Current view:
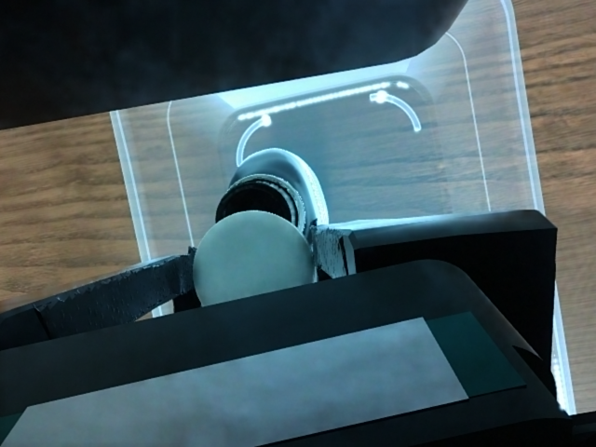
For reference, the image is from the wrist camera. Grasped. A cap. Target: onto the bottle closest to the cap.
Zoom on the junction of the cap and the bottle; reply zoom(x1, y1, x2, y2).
zoom(150, 150, 390, 390)
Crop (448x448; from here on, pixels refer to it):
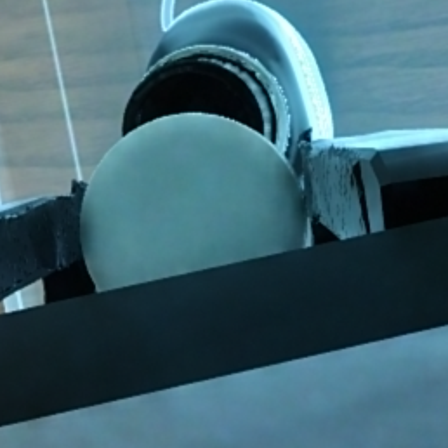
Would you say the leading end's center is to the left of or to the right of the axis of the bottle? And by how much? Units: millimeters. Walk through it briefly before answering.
Leading end at (205, 220), bottle at (191, 132)
Gap along the axis ≈ 18.7 mm
Pushed straight on, it lands at (227, 199)
Its miss has a component of 35.5 px to the right
Scale that way ≈ 5.9 px/mm
Offset = 35.5 / 5.9 = 6.0 mm
=> Right, 6.0 mm
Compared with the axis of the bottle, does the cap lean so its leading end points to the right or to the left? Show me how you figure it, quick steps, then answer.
Leading end at (205, 220)
10 mm back along its center line: (196, 224)
If it were straight, that would be at (189, 235)
The difference has a component of 6.7 px to the right
At about 7.44 px/mm, that's 6.7 / 7.44 = 0.9 mm
Its tail end leans asin(0.9 / 10) = 5° that way, so its leading end points to the left
=> Left
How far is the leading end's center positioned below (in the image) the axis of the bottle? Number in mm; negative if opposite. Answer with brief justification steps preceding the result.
Leading end at (205, 220), bottle at (191, 132)
Gap along the axis ≈ 18.7 mm
Pushed straight on, it lands at (227, 199)
Its miss has a component of 66.7 px toward the bottom of the picture
Scale that way ≈ 5.95 px/mm
Offset = 66.7 / 5.95 = 11.2 mm
=> 11.2
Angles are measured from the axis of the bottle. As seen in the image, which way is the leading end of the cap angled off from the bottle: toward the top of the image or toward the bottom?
bottom
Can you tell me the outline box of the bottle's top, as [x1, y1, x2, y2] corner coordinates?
[120, 58, 264, 204]
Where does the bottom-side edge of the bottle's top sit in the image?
(192, 204)
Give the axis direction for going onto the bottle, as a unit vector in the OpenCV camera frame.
[0.12, -0.09, 0.99]
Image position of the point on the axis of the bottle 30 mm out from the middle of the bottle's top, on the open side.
(141, 151)
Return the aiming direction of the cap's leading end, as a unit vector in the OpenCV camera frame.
[0.03, 0.06, 1.00]
